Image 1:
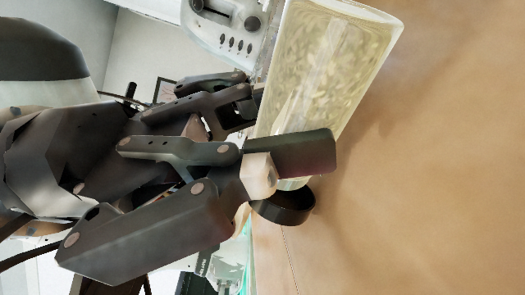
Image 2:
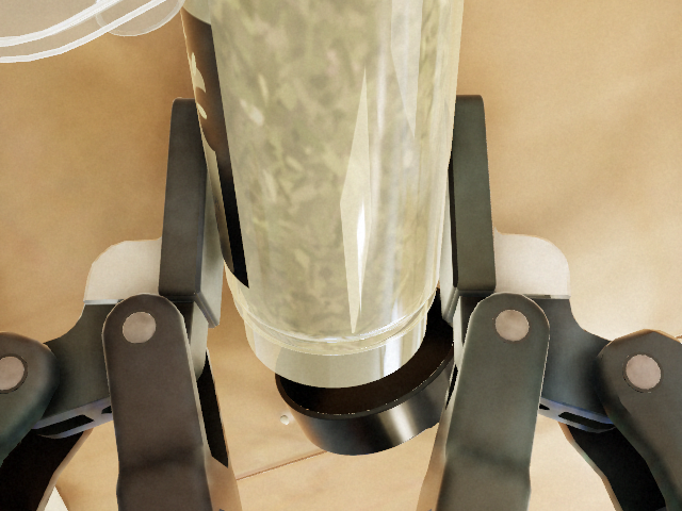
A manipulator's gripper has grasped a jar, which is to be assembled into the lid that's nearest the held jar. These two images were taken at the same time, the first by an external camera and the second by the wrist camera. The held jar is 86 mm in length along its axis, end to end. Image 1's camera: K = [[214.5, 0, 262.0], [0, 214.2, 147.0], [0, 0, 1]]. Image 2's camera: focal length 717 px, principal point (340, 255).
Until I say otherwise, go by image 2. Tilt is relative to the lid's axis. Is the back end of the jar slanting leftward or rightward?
It slants rightward.
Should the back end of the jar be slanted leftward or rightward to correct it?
It should be slanted leftward.
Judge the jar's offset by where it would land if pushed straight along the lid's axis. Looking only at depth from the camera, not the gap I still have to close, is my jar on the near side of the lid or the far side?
It's on the near side.
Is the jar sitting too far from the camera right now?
No
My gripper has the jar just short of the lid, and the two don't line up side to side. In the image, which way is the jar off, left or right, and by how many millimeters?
Left, 3.5 mm
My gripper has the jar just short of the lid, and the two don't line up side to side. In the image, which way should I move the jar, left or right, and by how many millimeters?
Right, 3.5 mm
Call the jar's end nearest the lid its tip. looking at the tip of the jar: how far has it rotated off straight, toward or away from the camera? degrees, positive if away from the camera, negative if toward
+11.5°
